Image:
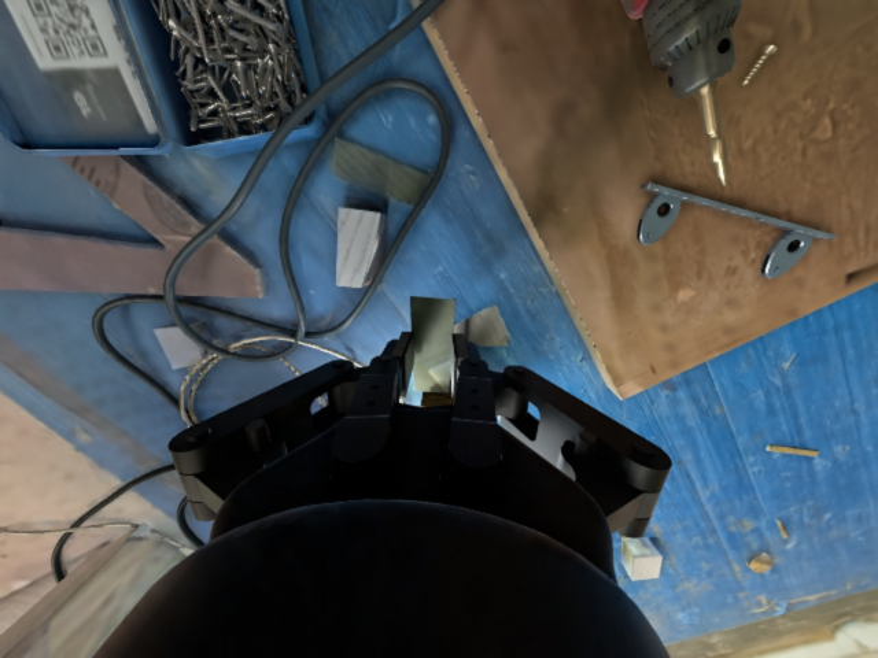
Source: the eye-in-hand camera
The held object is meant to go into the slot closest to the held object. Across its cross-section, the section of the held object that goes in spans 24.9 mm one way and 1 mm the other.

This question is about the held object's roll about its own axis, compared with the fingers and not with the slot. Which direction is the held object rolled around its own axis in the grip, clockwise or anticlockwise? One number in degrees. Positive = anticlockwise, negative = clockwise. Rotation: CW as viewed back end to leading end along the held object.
-2.3
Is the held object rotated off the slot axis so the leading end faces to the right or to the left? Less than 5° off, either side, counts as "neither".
neither
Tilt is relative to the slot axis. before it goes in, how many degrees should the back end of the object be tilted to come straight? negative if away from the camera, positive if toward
-11.9°
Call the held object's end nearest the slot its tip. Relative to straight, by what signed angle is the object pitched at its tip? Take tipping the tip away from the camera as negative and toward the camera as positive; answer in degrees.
-11.9°
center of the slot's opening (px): (447, 397)
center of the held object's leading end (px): (431, 392)
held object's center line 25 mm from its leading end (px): (431, 363)
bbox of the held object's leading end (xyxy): [413, 390, 448, 393]
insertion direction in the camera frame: [-0.02, 0.94, 0.33]
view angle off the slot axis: 56.3°
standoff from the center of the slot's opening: 2.3 mm
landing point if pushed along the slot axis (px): (431, 395)
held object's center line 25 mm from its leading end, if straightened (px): (431, 358)
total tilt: 11.9°
